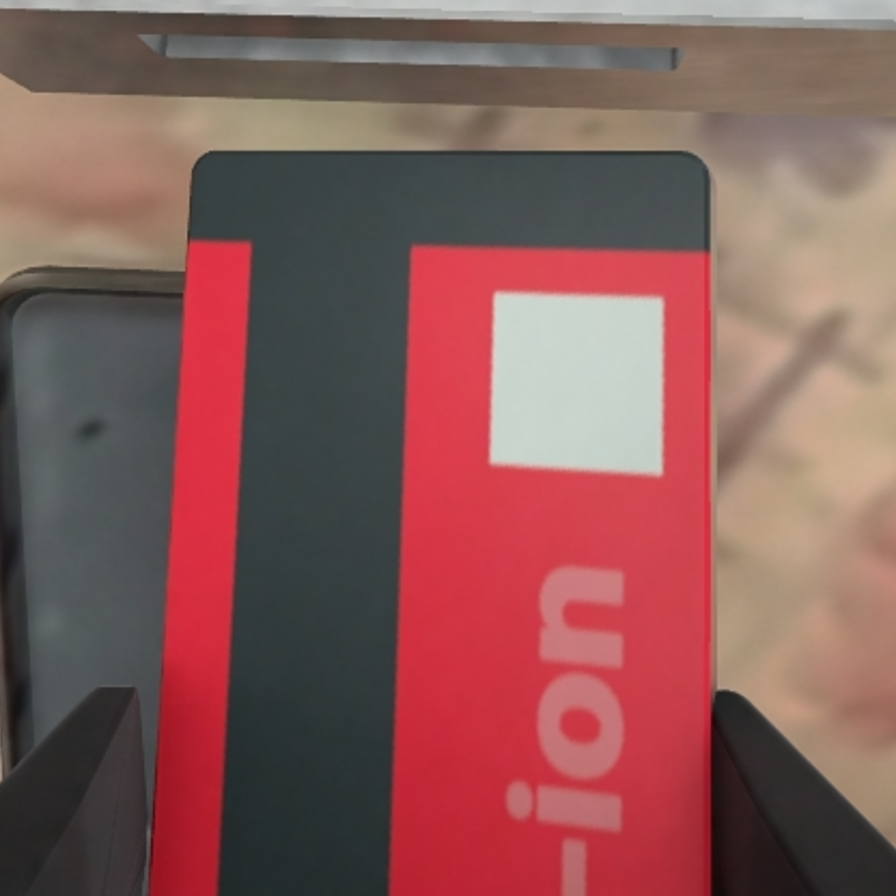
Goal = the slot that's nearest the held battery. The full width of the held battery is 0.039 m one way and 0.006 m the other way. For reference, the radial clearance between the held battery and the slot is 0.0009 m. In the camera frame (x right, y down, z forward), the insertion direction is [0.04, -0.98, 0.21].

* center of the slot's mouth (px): [411, 52]
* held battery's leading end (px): [446, 154]
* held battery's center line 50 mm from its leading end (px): [424, 879]
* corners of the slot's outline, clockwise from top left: [135, 34], [687, 48], [676, 70], [161, 56]
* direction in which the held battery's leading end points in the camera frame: [0.03, -0.99, 0.17]
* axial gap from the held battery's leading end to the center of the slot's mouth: 8 mm
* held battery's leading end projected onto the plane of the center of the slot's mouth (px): [450, 52]
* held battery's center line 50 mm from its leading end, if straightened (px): [417, 890]
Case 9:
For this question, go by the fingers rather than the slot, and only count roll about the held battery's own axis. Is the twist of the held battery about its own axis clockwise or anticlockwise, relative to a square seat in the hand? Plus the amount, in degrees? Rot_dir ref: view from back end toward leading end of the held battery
anticlockwise, 17°
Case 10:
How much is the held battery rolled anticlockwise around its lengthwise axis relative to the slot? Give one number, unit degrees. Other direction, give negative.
12
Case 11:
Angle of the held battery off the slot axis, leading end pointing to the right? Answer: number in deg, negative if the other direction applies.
-1
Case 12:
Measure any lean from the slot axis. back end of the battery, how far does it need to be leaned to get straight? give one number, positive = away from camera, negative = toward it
-2°
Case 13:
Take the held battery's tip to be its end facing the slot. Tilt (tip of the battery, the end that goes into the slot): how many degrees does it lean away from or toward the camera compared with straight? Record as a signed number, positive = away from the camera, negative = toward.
-2°
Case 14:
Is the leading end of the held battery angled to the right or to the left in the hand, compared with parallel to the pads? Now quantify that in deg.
right, 2°
